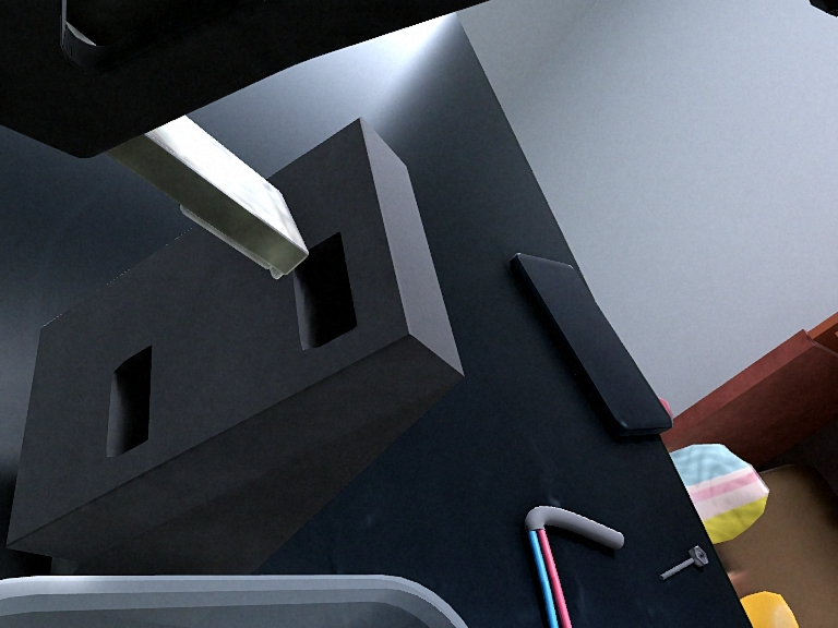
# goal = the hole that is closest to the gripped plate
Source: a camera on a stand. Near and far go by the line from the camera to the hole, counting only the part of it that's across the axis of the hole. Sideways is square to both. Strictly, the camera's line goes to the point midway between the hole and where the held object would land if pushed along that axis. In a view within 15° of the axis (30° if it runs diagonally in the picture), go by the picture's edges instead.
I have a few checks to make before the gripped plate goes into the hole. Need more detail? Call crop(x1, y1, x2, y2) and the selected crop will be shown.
crop(100, 20, 520, 440)
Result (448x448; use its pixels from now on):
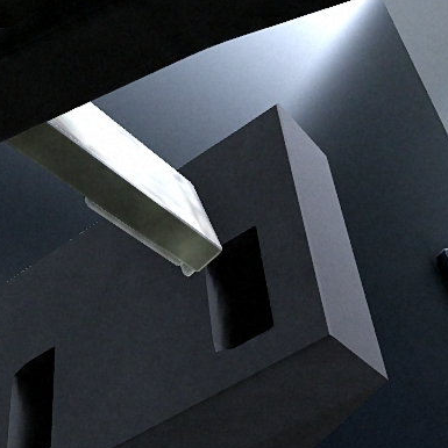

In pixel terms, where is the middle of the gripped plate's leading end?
(191, 230)

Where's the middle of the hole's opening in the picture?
(236, 289)

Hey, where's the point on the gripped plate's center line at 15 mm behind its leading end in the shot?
(126, 183)

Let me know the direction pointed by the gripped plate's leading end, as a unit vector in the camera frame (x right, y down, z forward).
[0.53, 0.41, 0.74]

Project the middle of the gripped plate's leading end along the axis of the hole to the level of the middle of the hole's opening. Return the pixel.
(262, 285)

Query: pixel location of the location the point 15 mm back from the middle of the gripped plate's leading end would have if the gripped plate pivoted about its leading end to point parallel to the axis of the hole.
(128, 181)

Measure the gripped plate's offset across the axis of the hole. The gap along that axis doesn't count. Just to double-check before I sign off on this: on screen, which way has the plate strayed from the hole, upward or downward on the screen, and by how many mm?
Upward, 3.6 mm

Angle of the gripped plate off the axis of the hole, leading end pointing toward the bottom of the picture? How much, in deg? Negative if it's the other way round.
-1

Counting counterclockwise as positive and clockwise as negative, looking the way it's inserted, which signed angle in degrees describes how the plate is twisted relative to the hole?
13°

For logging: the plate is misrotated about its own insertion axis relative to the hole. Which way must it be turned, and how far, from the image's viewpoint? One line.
clockwise 13 degrees

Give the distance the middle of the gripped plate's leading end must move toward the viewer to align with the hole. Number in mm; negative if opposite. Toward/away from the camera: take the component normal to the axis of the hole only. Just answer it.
-5.4

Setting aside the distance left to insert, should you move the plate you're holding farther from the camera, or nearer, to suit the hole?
Farther
